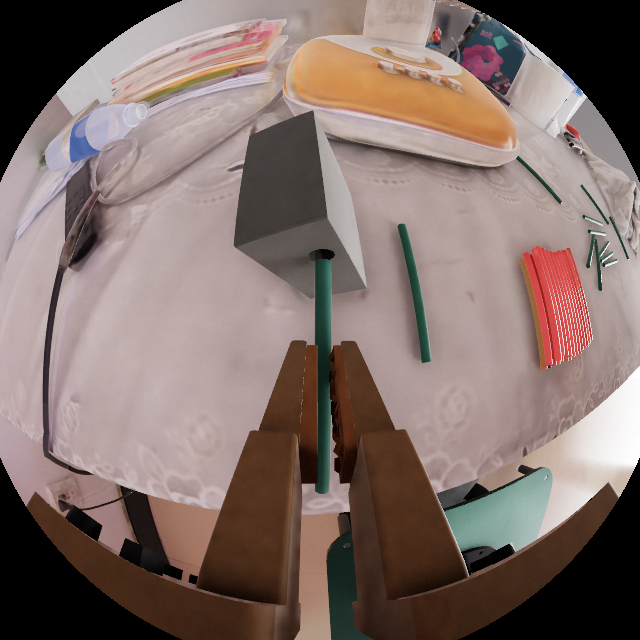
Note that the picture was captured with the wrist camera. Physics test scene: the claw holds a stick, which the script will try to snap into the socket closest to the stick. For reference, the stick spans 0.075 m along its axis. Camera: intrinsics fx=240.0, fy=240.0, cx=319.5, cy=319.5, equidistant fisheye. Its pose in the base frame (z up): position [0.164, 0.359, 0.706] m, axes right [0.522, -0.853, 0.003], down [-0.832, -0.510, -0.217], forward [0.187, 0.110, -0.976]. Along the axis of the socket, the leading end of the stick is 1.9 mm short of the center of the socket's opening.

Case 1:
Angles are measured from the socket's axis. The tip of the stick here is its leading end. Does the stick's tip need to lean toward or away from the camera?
It needs to lean away from the camera.
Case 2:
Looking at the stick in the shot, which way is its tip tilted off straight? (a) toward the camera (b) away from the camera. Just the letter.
a
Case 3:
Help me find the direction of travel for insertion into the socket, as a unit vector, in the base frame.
[0.81, 0.59, 0.00]
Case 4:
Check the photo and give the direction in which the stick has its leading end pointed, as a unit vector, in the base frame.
[0.85, 0.52, 0.13]
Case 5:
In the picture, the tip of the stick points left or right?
right
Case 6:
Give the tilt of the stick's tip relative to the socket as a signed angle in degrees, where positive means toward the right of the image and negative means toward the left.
+5°
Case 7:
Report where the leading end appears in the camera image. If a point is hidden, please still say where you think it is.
[322, 261]
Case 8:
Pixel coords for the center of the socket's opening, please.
[321, 255]
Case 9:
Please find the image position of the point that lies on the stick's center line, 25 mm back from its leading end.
[322, 343]
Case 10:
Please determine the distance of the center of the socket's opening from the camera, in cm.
7.5 cm
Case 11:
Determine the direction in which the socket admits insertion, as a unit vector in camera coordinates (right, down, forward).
[-0.08, -0.97, 0.22]
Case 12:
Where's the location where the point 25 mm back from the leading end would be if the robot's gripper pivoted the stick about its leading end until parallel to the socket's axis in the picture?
[330, 342]
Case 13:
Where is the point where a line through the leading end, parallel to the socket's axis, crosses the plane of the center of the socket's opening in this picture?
[322, 255]
